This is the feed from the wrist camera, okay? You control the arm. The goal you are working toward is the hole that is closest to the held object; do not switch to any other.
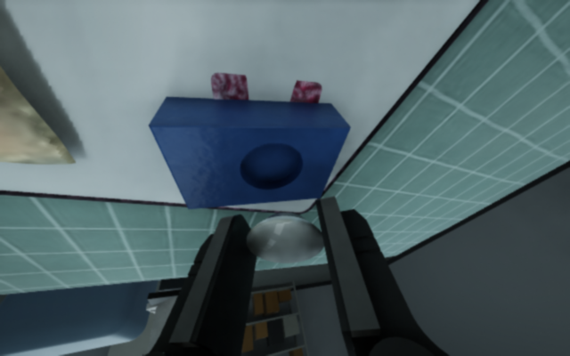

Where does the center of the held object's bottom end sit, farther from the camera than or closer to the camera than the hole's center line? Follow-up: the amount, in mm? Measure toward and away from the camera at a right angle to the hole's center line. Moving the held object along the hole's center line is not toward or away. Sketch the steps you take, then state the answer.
Leading end at (285, 227), hole at (272, 169)
Gap along the axis ≈ 34.8 mm
Pushed straight in, it lands at (273, 169)
Its miss has a component of 0.3 px farther from the camera
Scale that way ≈ 1.33 px/mm
Offset = 0.3 / 1.33 = 0.2 mm
So: 0.2 mm farther
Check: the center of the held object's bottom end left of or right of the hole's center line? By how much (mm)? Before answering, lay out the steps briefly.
Leading end at (285, 227), hole at (272, 169)
Gap along the axis ≈ 34.8 mm
Pushed straight in, it lands at (273, 169)
Its miss has a component of 0.9 px right
Scale that way ≈ 1.86 px/mm
Offset = 0.9 / 1.86 = 0.5 mm
So: 0.5 mm right
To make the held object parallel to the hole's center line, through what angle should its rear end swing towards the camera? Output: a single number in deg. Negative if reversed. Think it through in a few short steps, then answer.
If it were straight, the held object would be seen about 63° from end-on
It's seen about 55° from end-on
Its rear end leans 63 - 55 = 8° closer to the camera, so its leading end points farther from the camera
So: -8
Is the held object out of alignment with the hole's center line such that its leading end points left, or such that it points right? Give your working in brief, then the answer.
Leading end at (285, 227)
10 mm back along its center line: (285, 251)
If it were straight, that would be at (290, 252)
The difference has a component of 5.1 px left
At about 2.73 px/mm, that's 5.1 / 2.73 = 1.9 mm
Its rear end leans asin(1.9 / 10) = 11° that way, so its leading end points right
So: right
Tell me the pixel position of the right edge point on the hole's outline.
(302, 162)
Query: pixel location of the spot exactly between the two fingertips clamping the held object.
(282, 236)
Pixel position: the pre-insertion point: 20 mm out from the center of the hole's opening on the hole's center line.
(278, 198)
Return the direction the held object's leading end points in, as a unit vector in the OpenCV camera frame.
[0.01, -0.64, 0.77]
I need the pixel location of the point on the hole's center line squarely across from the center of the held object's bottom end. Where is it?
(284, 227)
